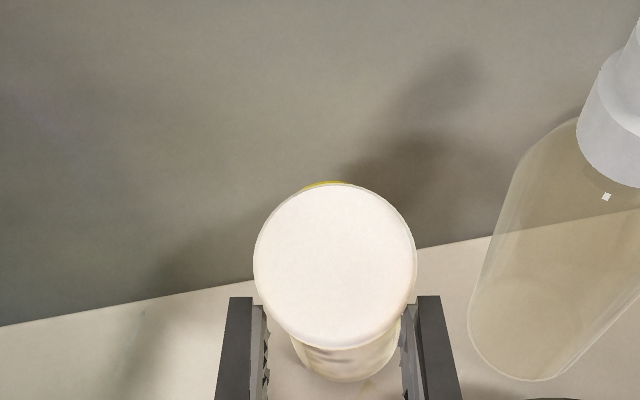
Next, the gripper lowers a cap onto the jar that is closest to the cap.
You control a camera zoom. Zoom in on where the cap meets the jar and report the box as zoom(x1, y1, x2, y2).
zoom(130, 20, 510, 400)
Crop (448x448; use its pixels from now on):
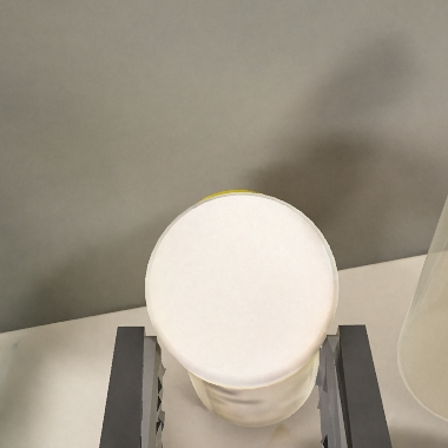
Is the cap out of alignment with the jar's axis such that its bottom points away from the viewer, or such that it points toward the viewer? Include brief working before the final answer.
Bottom at [243, 297]
10 mm back along its center line: [241, 287]
If it were straight, that would be at [239, 273]
The difference has a component of 13.0 px toward the viewer
At about 5.62 px/mm, that's 13.0 / 5.62 = 2.3 mm
Its tail end leans asin(2.3 / 10) = 13° that way, so its bottom points away from the viewer
Final answer: away
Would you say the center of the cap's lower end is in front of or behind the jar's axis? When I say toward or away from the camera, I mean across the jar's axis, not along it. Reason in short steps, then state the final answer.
Bottom at [243, 297], jar at [236, 247]
Gap along the axis ≈ 7.9 mm
Pushed straight on, it lands at [245, 314]
Its miss has a component of 67.3 px toward the viewer
Scale that way ≈ 4.86 px/mm
Offset = 67.3 / 4.86 = 13.8 mm
Final answer: in front
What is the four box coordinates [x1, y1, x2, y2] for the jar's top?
[170, 190, 303, 310]
